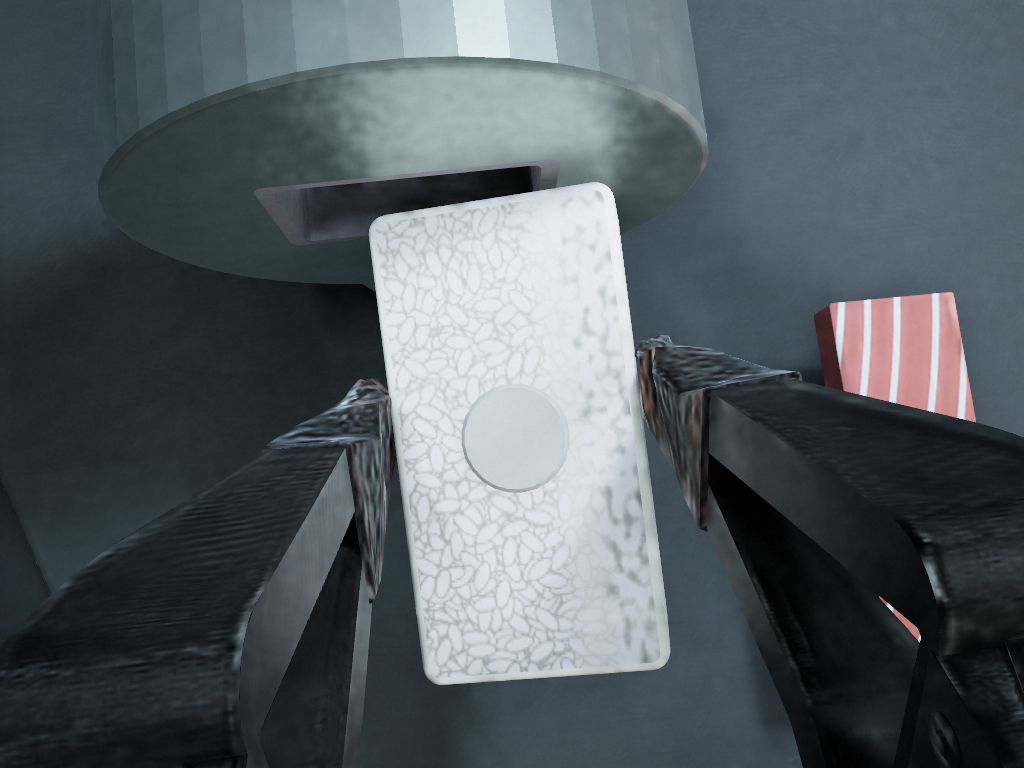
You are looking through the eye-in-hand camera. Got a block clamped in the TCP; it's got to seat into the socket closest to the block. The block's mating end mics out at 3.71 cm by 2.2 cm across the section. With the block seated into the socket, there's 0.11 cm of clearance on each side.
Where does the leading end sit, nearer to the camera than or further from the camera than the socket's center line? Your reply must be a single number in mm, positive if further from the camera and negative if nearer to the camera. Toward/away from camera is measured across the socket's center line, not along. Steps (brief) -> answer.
Leading end at (497, 210), socket at (415, 206)
Gap along the axis ≈ 2.2 mm
Pushed straight in, it lands at (495, 197)
Its miss has a component of 1.0 px nearer to the camera
Scale that way ≈ 2.17 px/mm
Offset = 1.0 / 2.17 = 0.5 mm
Answer: -0.5
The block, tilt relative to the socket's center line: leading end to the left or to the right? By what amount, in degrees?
1° left
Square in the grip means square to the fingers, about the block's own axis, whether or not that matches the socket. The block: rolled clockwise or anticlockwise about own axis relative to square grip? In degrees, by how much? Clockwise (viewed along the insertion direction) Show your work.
Across its leading end, its midline runs from (386, 227) to (611, 192)
Square in the fingers, that would run from (382, 224) to (610, 196)
So it's rolled about 10° anticlockwise
Answer: 10° anticlockwise
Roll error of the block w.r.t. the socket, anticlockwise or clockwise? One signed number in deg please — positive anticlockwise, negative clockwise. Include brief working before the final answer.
Across its leading end, its midline runs from (386, 227) to (611, 192)
Matched to the socket, that would run from (382, 224) to (610, 196)
So it's rolled about 10° anticlockwise
Answer: 10
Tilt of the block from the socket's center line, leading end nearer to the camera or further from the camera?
Nearer
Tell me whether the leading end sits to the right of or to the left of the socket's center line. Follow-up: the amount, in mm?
12.8 mm right
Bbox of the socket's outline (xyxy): [272, 164, 541, 241]
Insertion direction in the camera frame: [-0.11, -0.98, 0.15]
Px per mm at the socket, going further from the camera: 2.2
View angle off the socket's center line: 70°
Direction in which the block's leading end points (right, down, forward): [-0.13, -0.99, 0.01]
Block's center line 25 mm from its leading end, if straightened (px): (514, 365)
